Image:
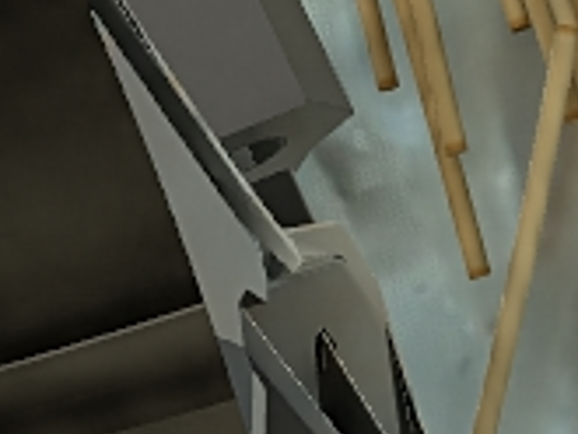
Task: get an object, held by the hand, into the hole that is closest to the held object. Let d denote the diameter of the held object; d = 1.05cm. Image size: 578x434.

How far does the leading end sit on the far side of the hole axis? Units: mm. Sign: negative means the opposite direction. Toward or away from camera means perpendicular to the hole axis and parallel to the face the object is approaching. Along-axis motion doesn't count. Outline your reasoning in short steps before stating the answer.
Leading end at [251, 186], hole at [239, 161]
Gap along the axis ≈ 5.6 mm
Pushed straight in, it lands at [233, 145]
Its miss has a component of 17.3 px towards the camera
Scale that way ≈ 1.94 px/mm
Offset = 17.3 / 1.94 = 8.9 mm
=> -8.9
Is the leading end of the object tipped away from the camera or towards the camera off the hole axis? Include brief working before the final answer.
If it were straight, the object would be seen about 78° from end-on
It's seen about 86° from end-on
Its tail end leans 86 - 78 = 8° away from the camera, so its leading end points towards the camera
=> Towards
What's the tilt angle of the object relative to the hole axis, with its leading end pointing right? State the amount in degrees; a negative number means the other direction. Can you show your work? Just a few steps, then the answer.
Leading end at [251, 186]
10 mm back along its center line: [286, 262]
If it were straight, that would be at [285, 261]
The difference has a component of 0.0 px right
At about 8.43 px/mm, that's 0.0 / 8.43 = 0.0 mm
Its tail end leans asin(0.0 / 10) = 0° that way
=> 0
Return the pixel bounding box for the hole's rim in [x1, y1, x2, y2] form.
[195, 139, 282, 182]
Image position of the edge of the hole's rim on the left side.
[194, 181]
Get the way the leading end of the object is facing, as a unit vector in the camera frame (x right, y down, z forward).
[-0.42, -0.88, 0.23]
